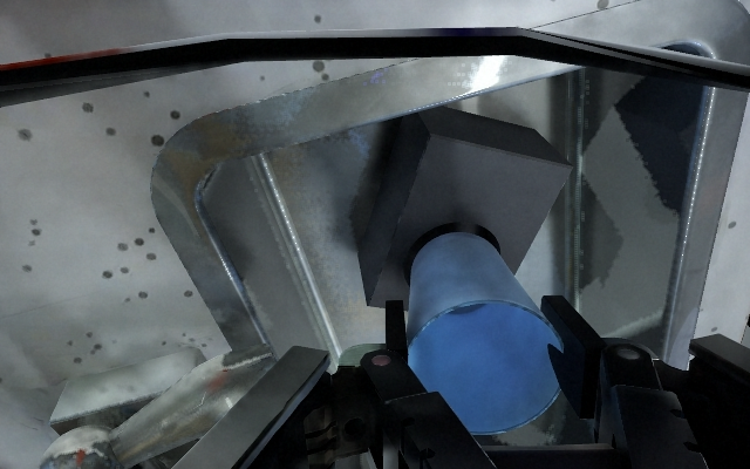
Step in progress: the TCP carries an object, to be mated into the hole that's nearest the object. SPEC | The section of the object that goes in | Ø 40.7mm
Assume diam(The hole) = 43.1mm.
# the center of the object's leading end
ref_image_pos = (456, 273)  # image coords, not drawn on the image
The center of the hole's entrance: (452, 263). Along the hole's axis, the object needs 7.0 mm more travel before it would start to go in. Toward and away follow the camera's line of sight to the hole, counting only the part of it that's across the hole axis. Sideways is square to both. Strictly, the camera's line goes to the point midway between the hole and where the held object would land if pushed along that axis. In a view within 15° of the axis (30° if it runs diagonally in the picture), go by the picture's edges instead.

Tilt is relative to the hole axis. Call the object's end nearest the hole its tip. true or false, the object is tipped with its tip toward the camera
false
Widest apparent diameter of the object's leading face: 93 px
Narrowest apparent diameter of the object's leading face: 82 px
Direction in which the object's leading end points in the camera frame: [0.03, -0.37, 0.93]
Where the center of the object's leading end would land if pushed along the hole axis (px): (452, 263)
